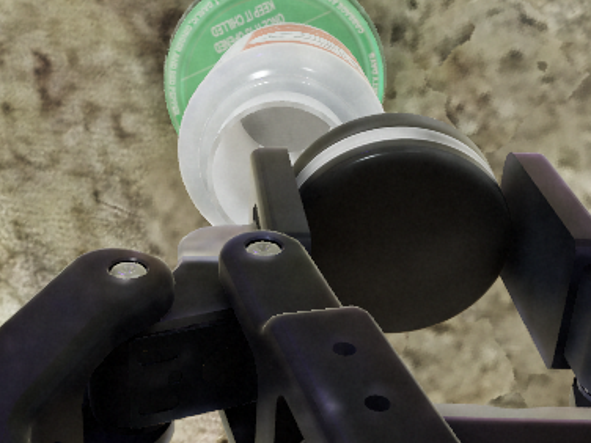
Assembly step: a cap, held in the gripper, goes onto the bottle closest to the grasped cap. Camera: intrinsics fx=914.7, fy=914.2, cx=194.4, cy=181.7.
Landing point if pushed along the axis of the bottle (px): x=375, y=179
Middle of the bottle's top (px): x=280, y=174
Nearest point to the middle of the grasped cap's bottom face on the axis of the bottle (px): x=279, y=199
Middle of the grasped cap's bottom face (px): x=385, y=205
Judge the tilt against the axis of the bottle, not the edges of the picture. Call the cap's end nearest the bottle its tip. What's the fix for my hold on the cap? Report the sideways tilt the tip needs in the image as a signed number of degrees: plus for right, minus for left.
4°
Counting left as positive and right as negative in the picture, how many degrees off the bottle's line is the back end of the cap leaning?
-4°
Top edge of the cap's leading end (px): x=396, y=110
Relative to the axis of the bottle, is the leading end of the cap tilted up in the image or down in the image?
Up
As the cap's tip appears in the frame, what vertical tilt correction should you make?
Tip tilted down
